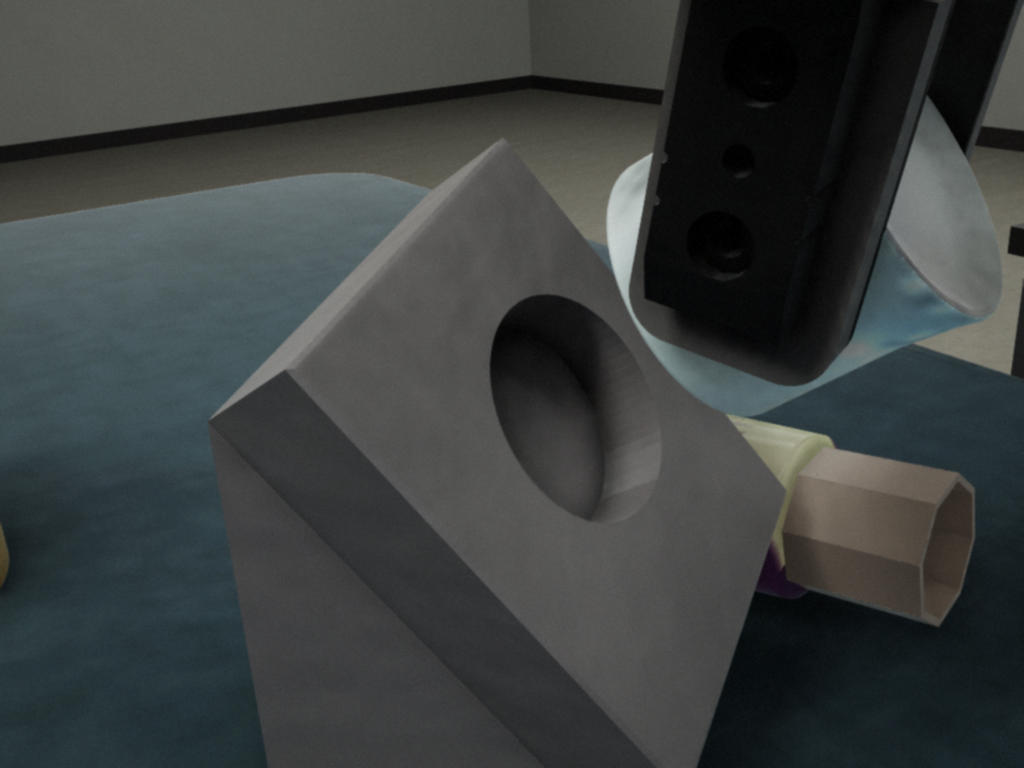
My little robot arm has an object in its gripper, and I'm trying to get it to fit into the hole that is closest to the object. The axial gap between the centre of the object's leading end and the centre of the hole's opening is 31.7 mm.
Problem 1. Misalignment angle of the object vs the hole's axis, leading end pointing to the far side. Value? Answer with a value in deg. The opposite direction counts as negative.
-1

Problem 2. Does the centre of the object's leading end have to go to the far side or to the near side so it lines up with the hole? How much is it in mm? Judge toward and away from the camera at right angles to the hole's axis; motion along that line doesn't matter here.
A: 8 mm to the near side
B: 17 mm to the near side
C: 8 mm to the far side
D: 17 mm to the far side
C

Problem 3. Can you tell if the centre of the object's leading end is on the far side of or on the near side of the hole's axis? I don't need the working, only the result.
near side

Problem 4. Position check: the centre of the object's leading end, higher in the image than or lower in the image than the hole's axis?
higher

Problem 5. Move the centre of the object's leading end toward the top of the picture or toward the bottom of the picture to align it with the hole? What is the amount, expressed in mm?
down, 7 mm

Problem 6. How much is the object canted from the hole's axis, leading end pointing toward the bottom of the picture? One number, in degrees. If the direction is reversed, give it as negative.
1

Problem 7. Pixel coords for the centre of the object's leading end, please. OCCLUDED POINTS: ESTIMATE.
(700,287)

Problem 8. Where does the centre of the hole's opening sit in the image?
(581,405)

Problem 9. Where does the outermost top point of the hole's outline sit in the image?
(528,297)

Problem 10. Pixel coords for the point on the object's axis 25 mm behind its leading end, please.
(879,191)

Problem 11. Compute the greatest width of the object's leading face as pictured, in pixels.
278 px

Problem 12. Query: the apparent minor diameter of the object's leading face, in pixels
142 px

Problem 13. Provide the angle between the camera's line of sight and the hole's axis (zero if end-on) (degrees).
51°

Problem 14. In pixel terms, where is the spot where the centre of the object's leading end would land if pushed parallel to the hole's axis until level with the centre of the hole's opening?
(528,376)

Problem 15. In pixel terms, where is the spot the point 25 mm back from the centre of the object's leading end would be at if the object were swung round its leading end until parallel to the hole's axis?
(880,194)
